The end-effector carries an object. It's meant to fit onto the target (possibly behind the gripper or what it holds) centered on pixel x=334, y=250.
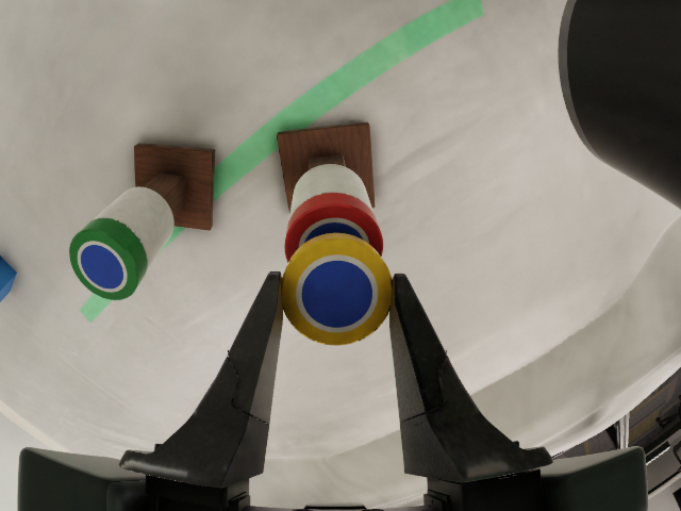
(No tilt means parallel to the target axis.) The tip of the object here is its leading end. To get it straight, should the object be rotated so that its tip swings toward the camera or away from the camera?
Toward the camera

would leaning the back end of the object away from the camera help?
yes

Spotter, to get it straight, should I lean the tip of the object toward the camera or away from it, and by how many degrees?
Toward the camera, 19°

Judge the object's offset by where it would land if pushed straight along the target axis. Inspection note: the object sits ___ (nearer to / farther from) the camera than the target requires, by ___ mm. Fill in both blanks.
Farther from, 7.7 mm

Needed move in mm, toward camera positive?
7.7 mm
